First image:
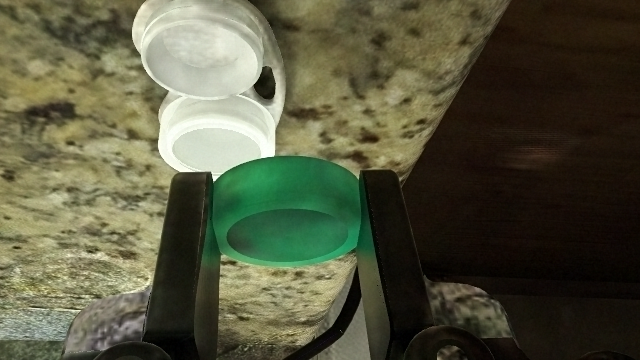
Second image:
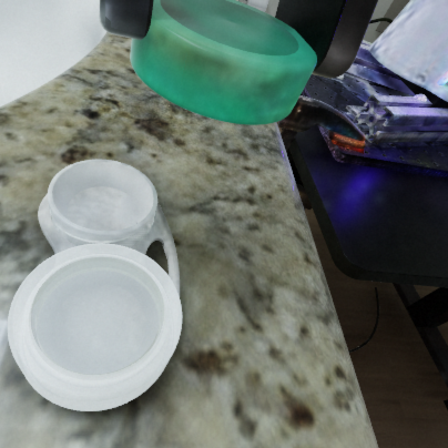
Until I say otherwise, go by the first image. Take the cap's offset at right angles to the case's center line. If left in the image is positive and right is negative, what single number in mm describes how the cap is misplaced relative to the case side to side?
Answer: -18.8 mm
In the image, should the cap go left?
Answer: Yes
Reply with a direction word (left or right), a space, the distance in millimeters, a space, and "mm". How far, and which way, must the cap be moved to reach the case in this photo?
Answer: left 18.8 mm
